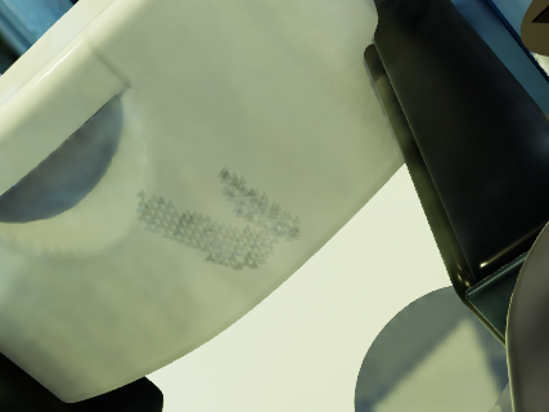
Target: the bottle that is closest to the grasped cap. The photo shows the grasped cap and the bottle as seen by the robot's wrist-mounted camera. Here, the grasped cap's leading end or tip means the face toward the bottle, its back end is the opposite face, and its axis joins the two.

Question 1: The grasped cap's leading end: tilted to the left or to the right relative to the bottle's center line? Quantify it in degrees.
right, 3°
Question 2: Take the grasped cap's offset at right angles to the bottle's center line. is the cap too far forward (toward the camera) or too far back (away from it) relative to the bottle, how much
too far back, 5 mm
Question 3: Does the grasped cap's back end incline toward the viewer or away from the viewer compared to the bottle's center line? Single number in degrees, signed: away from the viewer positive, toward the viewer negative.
-3
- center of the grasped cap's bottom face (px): (233, 215)
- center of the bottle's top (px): (429, 361)
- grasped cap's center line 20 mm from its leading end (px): (79, 68)
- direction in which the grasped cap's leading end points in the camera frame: [0.67, 0.70, 0.24]
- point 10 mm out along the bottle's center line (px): (362, 288)
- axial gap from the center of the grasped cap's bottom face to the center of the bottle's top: 22 mm
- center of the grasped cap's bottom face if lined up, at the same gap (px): (280, 198)
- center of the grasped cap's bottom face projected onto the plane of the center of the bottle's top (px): (375, 367)
